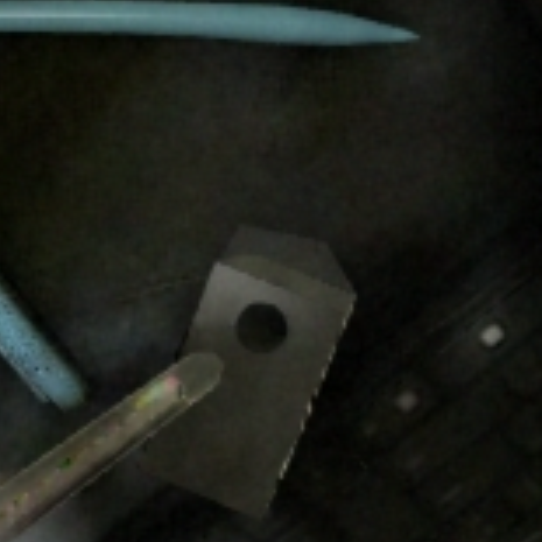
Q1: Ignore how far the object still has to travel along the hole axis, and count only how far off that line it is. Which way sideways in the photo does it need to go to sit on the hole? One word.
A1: right

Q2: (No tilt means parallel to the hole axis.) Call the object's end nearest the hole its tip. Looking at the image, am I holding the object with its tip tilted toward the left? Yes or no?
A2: No

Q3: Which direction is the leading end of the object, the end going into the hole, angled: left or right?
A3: right

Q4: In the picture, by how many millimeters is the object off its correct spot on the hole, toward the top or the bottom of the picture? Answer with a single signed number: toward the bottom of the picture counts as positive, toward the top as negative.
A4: +2.7 mm

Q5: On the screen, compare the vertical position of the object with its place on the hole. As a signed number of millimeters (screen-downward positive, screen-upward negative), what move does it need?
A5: -2.7 mm

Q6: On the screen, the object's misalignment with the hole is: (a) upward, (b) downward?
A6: (b) downward

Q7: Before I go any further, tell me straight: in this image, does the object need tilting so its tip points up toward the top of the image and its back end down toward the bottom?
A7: No
